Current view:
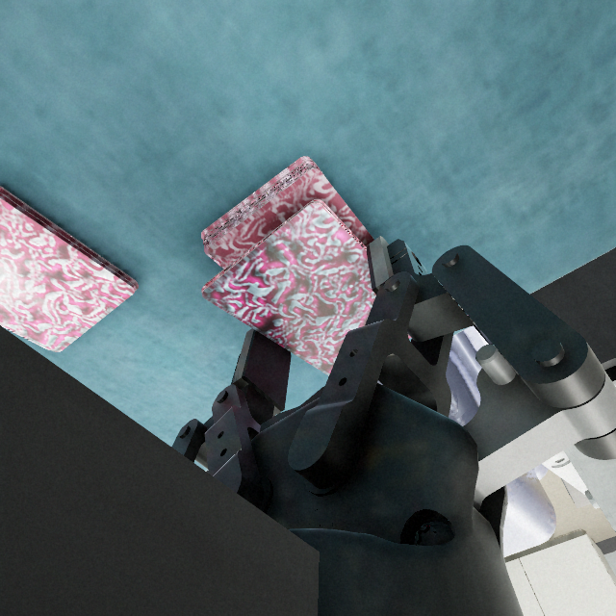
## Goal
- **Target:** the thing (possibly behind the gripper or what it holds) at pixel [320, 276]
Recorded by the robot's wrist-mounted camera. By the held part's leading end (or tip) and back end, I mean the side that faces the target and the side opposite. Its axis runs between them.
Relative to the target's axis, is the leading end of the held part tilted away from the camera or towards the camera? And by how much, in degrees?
Towards, 3°
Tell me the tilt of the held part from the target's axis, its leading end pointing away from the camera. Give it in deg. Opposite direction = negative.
-3
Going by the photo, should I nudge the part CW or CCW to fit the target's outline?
Nudge it 3° CW.
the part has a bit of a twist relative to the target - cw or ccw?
ccw
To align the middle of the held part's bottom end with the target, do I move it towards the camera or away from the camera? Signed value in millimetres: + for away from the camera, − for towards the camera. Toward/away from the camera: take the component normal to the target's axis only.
0.5
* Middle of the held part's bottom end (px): (328, 305)
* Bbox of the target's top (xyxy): [201, 163, 420, 354]
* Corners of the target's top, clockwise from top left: (201, 251), (316, 163), (420, 297), (323, 354)
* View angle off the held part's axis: 46°
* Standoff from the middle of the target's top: 20.7 mm
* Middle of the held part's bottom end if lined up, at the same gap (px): (328, 306)
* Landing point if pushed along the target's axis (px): (320, 275)
